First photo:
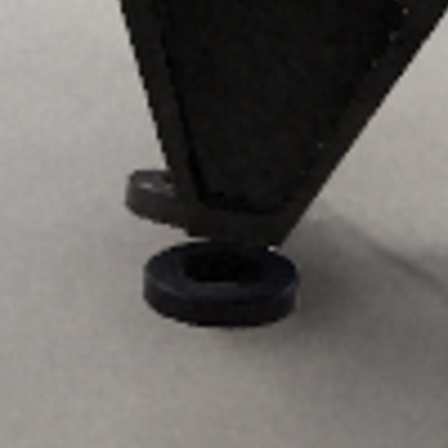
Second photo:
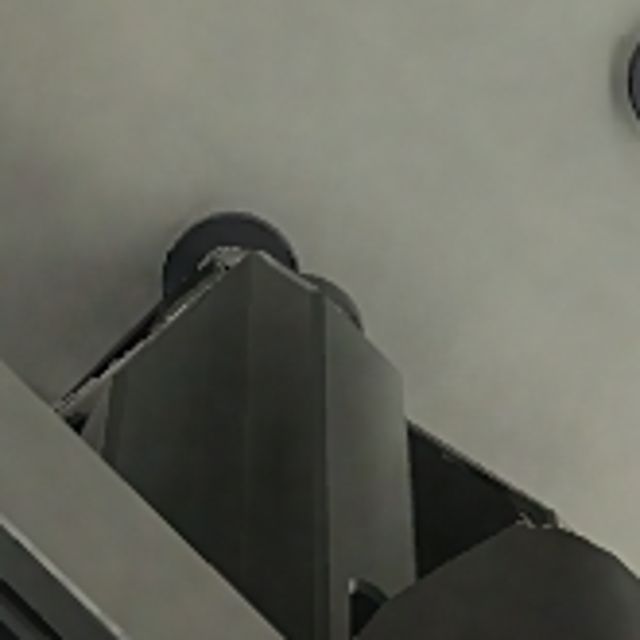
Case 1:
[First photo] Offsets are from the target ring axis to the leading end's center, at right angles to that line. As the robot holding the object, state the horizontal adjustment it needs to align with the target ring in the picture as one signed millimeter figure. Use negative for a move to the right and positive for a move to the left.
-2 mm
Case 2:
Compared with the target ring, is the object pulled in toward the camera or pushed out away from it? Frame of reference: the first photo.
Pushed out
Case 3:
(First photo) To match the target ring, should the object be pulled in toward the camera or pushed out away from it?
Pulled in
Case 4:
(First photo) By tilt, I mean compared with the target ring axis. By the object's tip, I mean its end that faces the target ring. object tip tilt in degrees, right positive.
-5
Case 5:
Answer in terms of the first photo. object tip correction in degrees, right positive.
5
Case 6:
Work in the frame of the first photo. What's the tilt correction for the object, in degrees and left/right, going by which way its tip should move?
5° right
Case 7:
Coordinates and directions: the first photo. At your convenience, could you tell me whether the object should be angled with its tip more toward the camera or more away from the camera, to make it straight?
Away
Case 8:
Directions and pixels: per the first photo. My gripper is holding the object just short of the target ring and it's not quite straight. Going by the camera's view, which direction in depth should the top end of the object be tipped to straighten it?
Toward the camera
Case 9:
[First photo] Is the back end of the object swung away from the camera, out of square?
Yes
